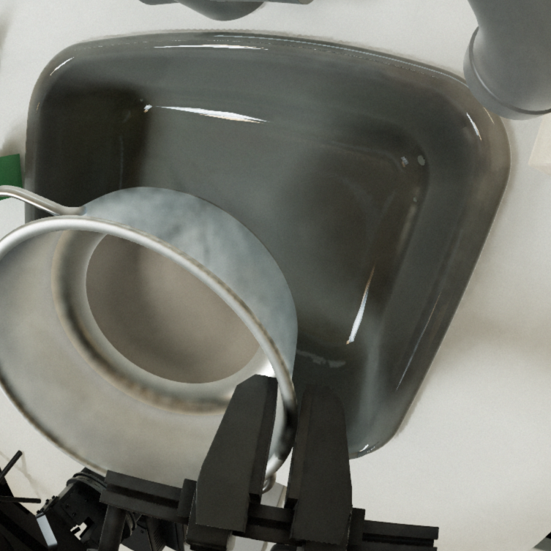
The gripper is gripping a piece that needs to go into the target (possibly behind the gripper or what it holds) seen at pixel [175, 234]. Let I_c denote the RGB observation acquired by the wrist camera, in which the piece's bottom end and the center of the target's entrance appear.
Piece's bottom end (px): (168, 309)
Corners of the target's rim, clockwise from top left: (38, 60), (506, 109), (360, 465), (37, 322)
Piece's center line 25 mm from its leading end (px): (144, 346)
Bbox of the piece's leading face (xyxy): [72, 196, 284, 394]
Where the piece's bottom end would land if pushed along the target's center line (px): (193, 294)
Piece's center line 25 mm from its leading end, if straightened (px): (131, 334)
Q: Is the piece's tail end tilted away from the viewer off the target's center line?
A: No
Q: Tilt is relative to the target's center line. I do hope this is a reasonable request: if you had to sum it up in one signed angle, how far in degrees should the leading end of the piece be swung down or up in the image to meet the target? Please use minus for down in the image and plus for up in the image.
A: -14°
